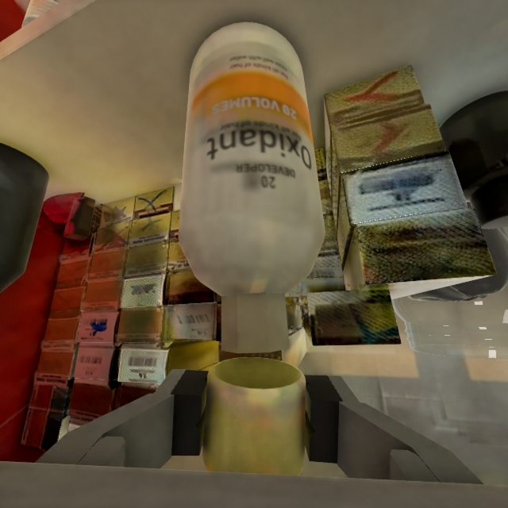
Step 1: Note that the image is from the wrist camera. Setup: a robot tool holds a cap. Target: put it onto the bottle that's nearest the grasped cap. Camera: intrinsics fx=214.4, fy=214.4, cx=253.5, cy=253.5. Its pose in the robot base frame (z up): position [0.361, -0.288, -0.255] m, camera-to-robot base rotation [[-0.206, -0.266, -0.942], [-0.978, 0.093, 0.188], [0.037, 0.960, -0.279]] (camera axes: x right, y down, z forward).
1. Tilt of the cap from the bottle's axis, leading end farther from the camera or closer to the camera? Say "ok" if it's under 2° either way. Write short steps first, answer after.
Leading end at (256, 370)
20 mm back along its center line: (254, 434)
If it were straight, that would be at (259, 437)
The difference has a component of 3.3 px farther from the camera
At about 1.62 px/mm, that's 3.3 / 1.62 = 2.0 mm
Its tail end leans asin(2.0 / 20) = 6° that way, so its leading end points closer to the camera
Answer: Closer
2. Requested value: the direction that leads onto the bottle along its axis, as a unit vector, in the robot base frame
[0.00, 0.00, -1.00]
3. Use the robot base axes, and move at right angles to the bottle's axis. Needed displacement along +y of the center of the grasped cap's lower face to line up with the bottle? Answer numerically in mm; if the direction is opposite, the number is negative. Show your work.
Move right ≈ 0.1 mm, along [-0.20, -0.98, 0.00]
Move farther from the camera ≈ 10.8 mm, along [-0.98, 0.20, 0.00]
y: 0.1 × -0.98 + 10.8 × 0.2 = 2.1 mm
Answer: +2.1
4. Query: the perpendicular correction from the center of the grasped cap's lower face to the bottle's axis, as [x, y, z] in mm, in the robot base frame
[-10.6, 2.1, 0.0]
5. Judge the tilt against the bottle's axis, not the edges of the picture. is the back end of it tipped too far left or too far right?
left
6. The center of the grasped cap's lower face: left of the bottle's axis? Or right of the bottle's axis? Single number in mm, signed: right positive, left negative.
-0.1
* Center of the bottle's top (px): (255, 347)
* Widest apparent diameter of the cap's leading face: 98 px
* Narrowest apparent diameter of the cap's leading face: 35 px
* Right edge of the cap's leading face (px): (304, 372)
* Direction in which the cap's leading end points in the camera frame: [0.04, -0.98, 0.18]
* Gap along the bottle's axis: 5.9 mm
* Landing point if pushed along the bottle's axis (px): (255, 351)
